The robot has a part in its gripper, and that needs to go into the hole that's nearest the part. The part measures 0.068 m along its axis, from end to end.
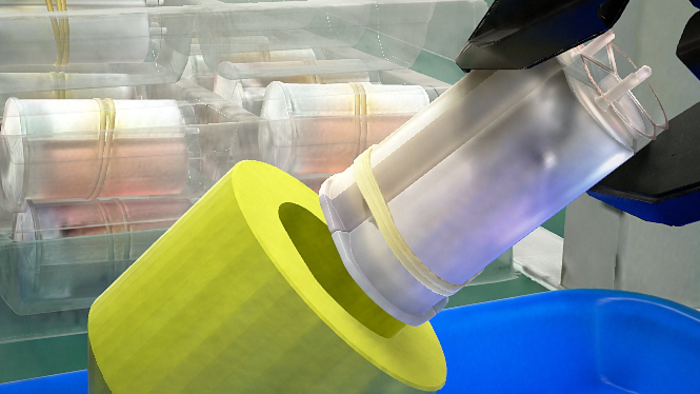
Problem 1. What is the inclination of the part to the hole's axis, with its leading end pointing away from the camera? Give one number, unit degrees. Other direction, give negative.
10
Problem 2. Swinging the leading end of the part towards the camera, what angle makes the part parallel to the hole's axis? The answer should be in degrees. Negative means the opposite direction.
10
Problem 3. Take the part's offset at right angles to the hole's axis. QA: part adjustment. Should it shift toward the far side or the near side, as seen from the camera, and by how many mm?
Far side, 3.1 mm
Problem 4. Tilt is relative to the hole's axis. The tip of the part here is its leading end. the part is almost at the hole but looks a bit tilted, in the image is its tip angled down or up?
its tip is angled up.
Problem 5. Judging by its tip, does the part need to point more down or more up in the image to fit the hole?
down
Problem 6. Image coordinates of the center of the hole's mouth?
[343, 270]
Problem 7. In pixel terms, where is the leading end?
[381, 251]
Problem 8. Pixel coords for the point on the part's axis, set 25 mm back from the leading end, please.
[469, 185]
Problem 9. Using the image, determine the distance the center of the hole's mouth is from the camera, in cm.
34.8 cm
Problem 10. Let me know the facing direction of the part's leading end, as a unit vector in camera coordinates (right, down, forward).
[-0.71, 0.57, 0.40]
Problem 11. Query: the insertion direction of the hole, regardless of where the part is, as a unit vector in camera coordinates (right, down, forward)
[-0.71, 0.67, 0.23]
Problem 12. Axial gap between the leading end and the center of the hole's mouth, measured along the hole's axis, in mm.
10.0 mm
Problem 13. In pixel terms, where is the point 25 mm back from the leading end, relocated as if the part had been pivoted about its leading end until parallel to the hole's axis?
[466, 173]
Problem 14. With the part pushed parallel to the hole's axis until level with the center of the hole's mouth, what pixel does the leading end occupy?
[348, 282]
